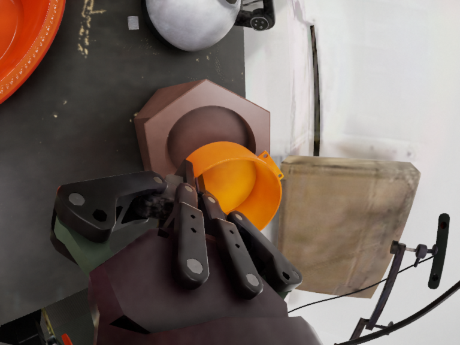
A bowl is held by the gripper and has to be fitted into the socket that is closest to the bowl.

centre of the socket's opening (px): (211, 152)
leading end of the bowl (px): (217, 181)
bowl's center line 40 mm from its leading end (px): (231, 206)
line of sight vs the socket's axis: 19°
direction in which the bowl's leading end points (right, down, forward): [-0.31, -0.46, 0.83]
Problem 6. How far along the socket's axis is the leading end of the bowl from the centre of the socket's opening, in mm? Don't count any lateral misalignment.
Can't tell exactly at this size: roughly 5 to 27 mm. A closer look would help.
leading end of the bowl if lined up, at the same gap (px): (212, 156)
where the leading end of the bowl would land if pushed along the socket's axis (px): (216, 175)
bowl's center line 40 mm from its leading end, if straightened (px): (225, 203)
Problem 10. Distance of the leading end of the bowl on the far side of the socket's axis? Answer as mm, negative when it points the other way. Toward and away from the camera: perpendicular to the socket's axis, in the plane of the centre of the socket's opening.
24.0
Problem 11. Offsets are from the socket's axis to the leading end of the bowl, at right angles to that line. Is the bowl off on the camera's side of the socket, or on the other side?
the other side
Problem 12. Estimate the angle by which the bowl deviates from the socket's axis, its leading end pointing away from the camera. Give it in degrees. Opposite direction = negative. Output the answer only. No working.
-7
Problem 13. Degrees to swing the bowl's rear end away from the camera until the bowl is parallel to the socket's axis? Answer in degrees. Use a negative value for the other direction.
-7
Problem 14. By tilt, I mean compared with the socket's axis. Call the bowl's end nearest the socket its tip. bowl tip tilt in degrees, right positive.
-6
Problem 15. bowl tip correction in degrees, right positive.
6
